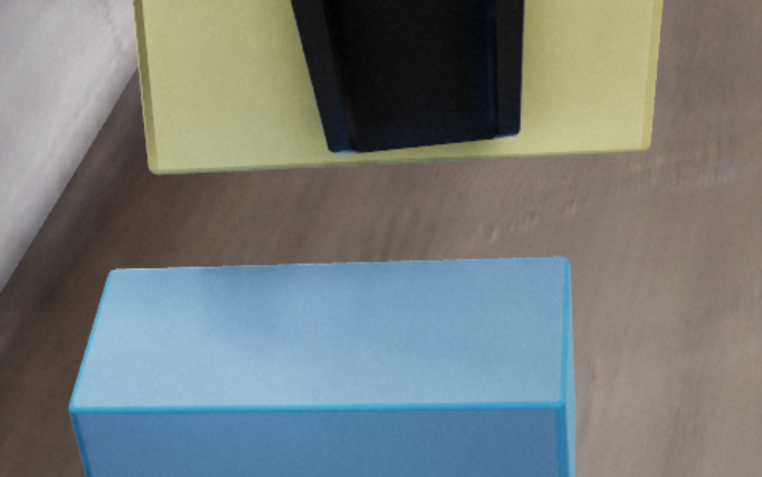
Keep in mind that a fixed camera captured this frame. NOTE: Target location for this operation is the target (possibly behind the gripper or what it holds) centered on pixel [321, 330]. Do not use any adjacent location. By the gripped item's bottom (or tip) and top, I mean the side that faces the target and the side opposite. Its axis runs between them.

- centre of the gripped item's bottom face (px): (391, 104)
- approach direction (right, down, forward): [0.15, 0.75, 0.64]
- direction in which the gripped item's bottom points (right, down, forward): [0.07, 0.76, 0.65]
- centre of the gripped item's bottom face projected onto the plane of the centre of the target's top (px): (401, 207)
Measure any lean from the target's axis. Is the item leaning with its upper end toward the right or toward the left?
Its upper end is leaning toward the right.
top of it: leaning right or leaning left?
right
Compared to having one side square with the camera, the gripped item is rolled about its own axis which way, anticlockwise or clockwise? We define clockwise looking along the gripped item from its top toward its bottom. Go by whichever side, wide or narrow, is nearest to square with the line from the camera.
anticlockwise
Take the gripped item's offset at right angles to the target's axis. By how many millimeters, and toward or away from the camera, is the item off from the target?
23.8 mm away from the camera.
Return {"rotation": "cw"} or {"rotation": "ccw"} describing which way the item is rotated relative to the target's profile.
{"rotation": "ccw"}
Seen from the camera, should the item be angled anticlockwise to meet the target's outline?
No
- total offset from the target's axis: 26.7 mm
